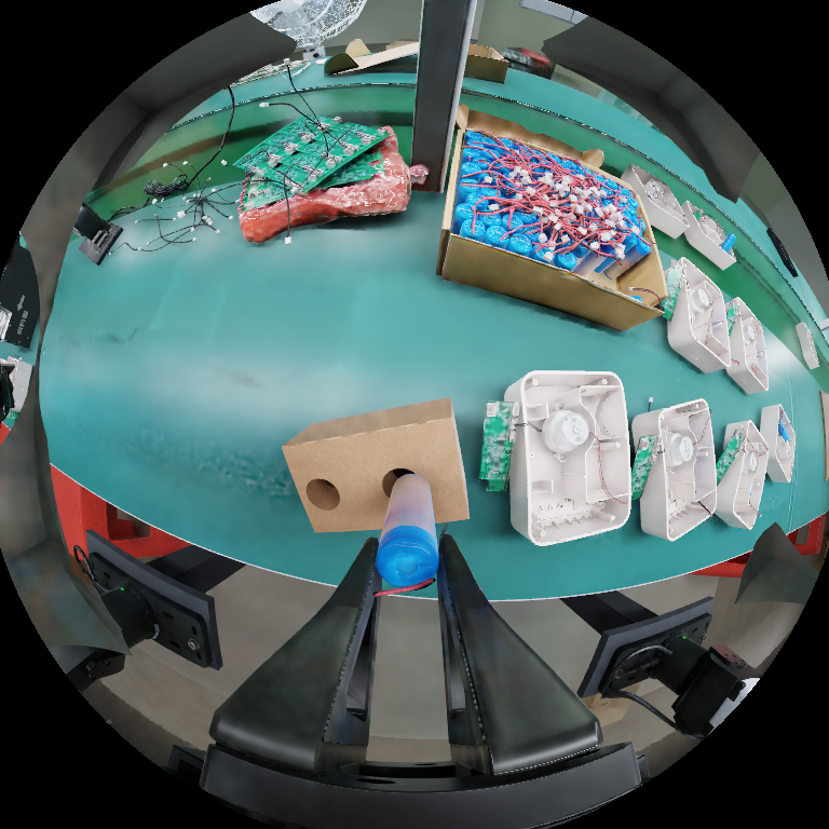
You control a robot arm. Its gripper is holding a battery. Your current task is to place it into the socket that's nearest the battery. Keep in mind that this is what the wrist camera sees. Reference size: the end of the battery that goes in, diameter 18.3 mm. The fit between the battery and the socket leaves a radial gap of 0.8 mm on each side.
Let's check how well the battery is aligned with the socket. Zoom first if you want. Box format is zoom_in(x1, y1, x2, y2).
zoom_in(330, 370, 550, 590)
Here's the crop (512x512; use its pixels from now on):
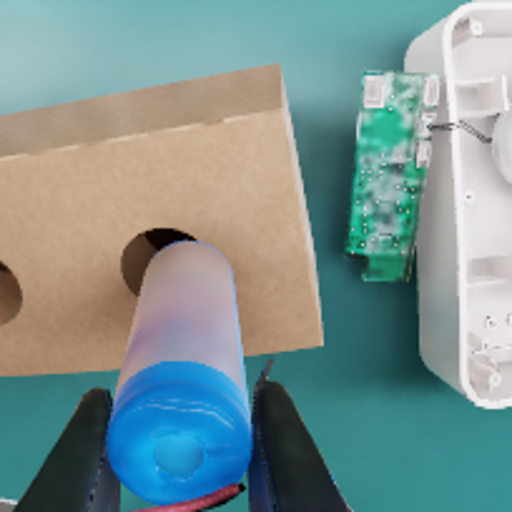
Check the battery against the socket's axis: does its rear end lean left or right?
Right
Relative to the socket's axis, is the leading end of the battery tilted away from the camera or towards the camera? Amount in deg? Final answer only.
Away, 12°
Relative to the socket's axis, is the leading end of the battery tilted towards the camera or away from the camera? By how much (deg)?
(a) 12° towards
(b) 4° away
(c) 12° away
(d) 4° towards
c
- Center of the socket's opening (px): (166,269)
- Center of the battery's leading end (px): (189,280)
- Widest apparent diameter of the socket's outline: 94 px
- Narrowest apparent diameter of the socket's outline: 80 px
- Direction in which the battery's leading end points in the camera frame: [0.01, -0.09, 1.00]
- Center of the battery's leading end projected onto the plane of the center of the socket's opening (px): (190,272)
